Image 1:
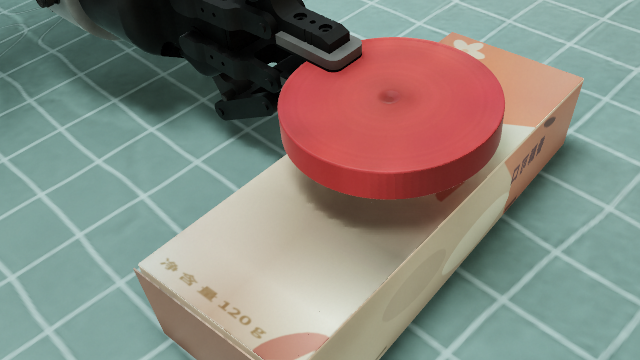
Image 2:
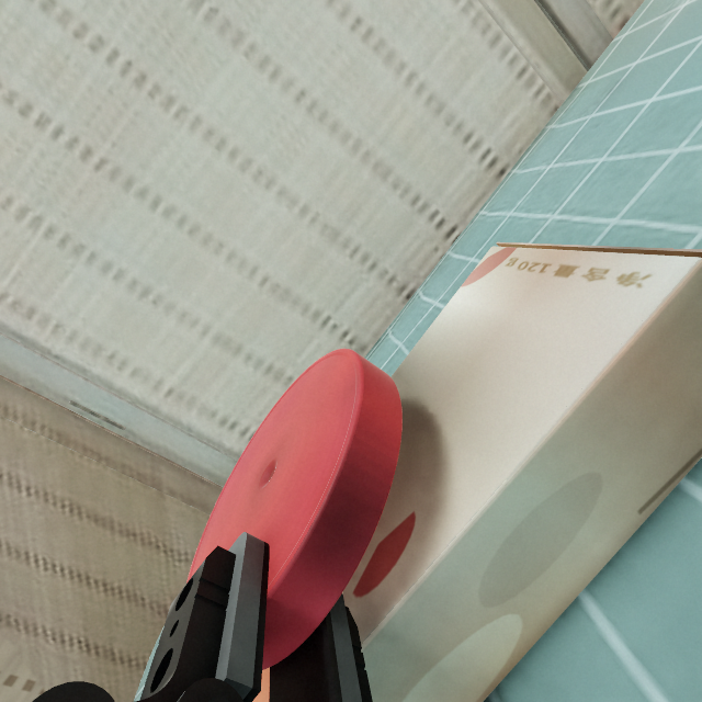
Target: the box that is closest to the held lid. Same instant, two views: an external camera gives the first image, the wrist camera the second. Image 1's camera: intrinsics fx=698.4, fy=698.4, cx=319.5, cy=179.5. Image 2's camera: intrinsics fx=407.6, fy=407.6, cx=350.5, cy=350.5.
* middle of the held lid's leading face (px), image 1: (389, 123)
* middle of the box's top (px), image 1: (387, 163)
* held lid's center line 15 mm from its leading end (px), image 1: (389, 96)
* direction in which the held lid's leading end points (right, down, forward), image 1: [0.07, 0.73, 0.68]
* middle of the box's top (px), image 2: (356, 502)
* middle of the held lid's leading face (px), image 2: (305, 493)
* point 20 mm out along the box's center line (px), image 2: (310, 477)
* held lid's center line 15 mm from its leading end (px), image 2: (267, 473)
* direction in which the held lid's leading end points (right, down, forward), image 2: [0.79, 0.54, 0.30]
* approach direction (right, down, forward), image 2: [0.77, 0.54, 0.33]
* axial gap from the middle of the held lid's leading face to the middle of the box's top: 19 mm
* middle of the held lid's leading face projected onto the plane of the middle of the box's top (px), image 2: (349, 516)
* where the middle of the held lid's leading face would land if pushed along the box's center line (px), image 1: (390, 156)

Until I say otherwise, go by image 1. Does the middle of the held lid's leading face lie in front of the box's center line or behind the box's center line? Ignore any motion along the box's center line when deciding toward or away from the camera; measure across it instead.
behind

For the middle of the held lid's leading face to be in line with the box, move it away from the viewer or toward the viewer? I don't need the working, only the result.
toward

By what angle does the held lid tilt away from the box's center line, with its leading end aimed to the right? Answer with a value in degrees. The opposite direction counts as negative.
-1

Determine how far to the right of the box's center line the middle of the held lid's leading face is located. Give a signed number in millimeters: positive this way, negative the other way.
2

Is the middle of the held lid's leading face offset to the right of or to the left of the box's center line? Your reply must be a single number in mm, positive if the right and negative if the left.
2
